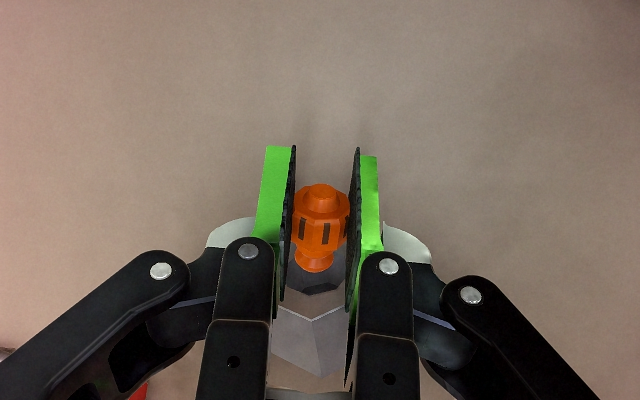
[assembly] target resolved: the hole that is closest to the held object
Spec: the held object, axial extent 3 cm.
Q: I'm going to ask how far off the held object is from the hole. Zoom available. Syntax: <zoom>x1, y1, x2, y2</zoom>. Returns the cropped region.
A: <zoom>250, 180, 430, 360</zoom>
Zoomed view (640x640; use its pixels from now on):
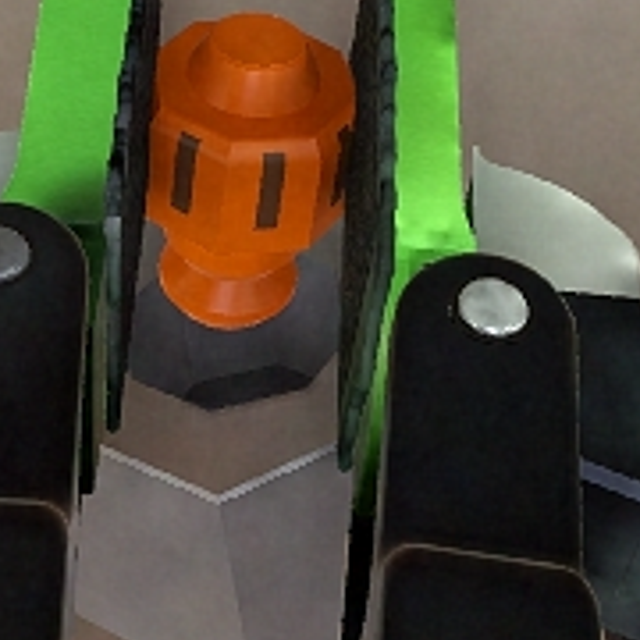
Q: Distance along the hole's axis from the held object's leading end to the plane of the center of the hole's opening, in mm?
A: 6.6 mm
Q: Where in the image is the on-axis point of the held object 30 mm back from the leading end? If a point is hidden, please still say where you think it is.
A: [258, 38]
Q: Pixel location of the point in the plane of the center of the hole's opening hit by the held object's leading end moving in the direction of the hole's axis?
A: [233, 344]
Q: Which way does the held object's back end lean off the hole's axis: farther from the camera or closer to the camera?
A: closer
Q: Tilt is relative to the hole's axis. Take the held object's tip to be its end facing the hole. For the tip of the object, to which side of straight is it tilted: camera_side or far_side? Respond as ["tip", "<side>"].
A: ["tip", "far_side"]
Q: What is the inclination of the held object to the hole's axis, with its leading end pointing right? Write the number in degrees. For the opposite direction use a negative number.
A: -12
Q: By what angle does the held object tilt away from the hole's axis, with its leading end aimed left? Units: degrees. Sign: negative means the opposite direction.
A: 12
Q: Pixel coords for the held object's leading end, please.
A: [225, 294]
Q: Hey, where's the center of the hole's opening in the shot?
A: [235, 321]
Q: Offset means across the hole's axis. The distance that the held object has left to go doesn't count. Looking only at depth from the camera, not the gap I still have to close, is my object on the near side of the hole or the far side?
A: It's on the near side.
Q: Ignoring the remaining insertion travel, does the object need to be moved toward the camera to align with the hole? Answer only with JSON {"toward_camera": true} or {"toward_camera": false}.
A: {"toward_camera": false}
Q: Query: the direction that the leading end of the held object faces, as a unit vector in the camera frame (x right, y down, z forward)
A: [-0.10, 0.80, 0.59]
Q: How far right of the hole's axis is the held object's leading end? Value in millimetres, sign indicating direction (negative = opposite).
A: -0.5
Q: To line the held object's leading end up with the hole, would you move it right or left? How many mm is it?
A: right, 0.5 mm
